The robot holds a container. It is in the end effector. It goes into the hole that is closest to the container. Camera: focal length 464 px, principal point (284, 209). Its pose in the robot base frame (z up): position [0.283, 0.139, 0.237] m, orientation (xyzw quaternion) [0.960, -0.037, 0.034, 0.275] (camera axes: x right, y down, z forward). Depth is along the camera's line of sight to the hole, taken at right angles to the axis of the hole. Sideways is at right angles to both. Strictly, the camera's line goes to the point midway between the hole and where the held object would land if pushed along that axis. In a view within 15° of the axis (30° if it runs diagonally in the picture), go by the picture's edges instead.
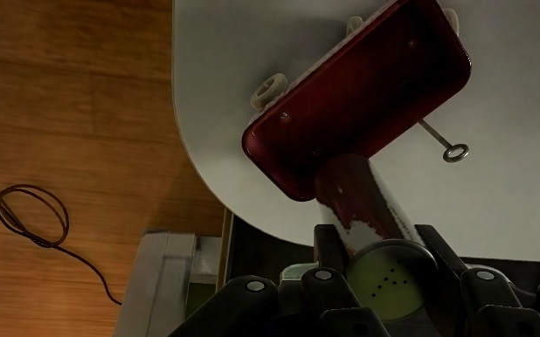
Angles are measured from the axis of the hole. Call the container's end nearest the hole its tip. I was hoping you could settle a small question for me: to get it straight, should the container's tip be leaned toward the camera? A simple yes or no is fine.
Yes

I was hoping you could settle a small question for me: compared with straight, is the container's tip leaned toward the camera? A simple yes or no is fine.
No

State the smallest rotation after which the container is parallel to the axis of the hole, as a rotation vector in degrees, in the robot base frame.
[7, 2, 0]

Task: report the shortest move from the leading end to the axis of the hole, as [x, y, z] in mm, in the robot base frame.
[3.7, 34.7, 0.0]

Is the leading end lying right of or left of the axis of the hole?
Left

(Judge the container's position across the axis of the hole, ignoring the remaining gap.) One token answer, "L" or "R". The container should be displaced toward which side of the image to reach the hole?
R

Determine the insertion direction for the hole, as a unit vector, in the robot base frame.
[0.00, 0.00, -1.00]

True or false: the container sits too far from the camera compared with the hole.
True

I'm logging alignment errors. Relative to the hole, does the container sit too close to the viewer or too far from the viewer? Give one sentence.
It sits too far from the viewer.

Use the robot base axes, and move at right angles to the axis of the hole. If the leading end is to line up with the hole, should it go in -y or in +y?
+y

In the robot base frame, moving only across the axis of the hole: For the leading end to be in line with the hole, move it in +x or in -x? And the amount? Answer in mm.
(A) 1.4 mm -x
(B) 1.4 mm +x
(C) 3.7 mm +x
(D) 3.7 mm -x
C

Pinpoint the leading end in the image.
(346, 184)

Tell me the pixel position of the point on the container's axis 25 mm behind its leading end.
(356, 207)

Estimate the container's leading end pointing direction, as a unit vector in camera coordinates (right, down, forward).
[-0.04, -0.42, 0.90]

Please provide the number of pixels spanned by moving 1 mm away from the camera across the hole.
2.1

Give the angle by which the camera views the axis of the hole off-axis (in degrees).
24

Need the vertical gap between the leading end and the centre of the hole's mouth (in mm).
5.2

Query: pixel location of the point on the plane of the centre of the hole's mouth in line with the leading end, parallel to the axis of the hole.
(344, 179)

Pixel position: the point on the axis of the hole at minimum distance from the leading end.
(356, 113)

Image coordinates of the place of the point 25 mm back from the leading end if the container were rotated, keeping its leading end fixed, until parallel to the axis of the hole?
(358, 213)

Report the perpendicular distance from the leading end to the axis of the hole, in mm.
34.9
